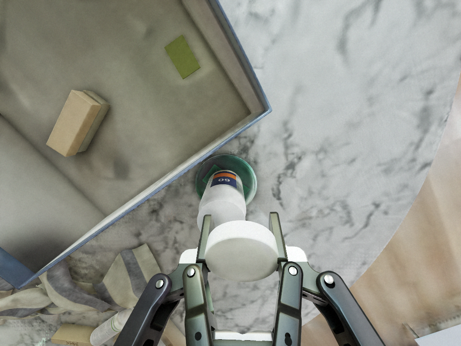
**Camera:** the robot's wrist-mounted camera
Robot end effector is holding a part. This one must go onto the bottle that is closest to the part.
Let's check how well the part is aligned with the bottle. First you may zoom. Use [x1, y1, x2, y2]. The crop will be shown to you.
[170, 140, 340, 310]
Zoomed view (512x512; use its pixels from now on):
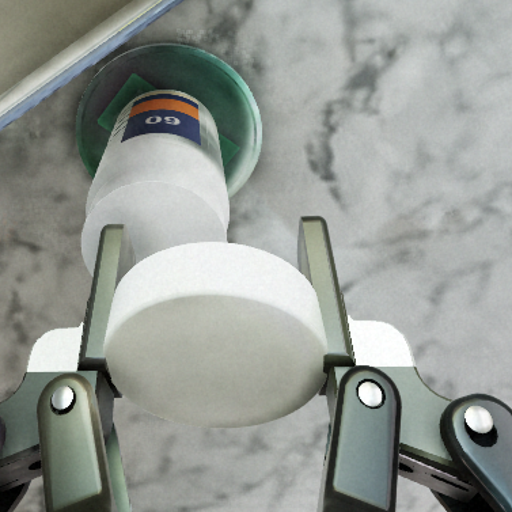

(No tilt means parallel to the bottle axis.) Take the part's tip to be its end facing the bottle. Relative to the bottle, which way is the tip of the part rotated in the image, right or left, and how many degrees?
Right, 3 degrees

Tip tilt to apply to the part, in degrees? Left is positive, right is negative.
+3°

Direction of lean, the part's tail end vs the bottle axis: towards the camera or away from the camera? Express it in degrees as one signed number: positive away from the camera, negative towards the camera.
13

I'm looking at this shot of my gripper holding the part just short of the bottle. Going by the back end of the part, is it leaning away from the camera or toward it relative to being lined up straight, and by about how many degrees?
Away from the camera, 13°

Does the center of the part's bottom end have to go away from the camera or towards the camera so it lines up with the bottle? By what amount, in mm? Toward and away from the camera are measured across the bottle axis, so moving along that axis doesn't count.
0.9 mm away

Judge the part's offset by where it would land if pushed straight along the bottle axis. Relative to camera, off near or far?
Near

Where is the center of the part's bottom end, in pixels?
(214, 316)

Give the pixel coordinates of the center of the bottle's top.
(153, 247)

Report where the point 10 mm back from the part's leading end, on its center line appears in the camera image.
(214, 354)

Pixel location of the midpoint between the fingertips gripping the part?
(213, 231)

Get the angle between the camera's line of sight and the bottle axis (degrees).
33

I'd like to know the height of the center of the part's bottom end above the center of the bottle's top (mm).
30.5

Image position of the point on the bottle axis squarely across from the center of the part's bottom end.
(146, 318)

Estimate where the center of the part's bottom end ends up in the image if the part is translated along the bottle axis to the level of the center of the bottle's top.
(209, 245)
